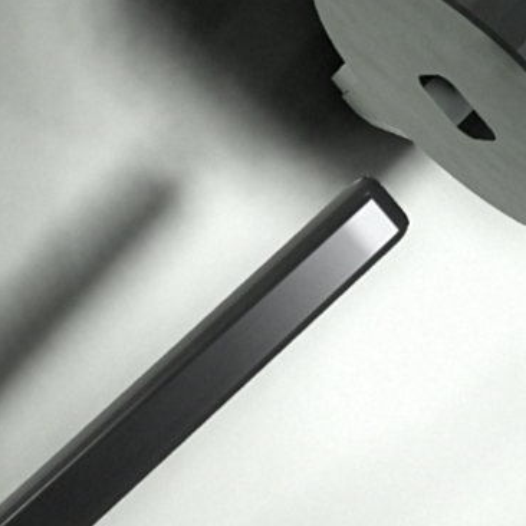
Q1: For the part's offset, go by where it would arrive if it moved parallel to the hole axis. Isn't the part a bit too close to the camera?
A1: Yes

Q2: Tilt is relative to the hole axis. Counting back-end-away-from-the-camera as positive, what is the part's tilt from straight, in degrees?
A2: 4.5 degrees

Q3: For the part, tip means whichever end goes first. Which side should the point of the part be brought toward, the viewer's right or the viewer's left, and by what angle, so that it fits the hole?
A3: The viewer's left, 3.1°

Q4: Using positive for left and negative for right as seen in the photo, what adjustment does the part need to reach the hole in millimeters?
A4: +2.1 mm

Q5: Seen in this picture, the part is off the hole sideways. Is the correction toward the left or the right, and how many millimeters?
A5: Toward the left, 2.1 mm

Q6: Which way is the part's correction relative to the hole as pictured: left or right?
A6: Left
